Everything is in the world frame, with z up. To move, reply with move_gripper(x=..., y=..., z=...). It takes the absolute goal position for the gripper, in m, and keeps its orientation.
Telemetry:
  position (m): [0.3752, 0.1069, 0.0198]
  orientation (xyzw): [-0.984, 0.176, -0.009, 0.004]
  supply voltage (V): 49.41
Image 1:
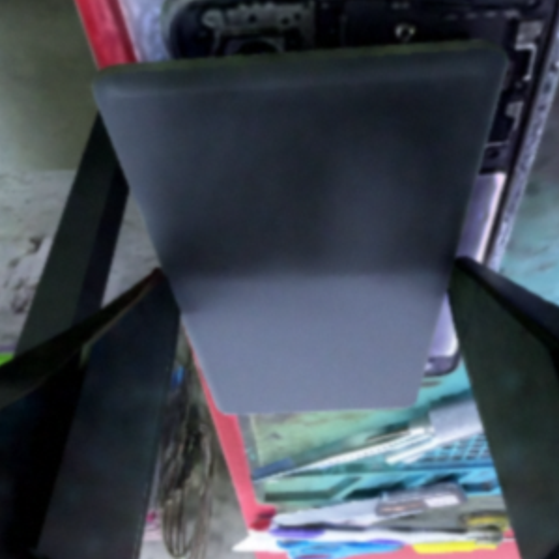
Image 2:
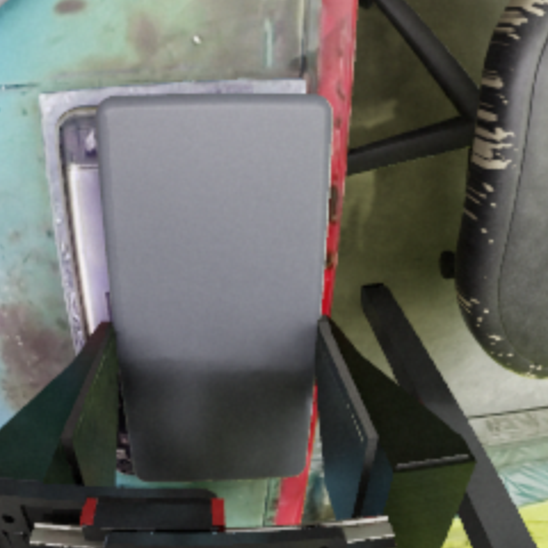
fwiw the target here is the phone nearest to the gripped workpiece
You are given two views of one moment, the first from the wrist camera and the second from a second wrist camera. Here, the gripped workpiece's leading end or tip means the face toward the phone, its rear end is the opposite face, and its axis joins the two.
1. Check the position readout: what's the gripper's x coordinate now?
0.3752
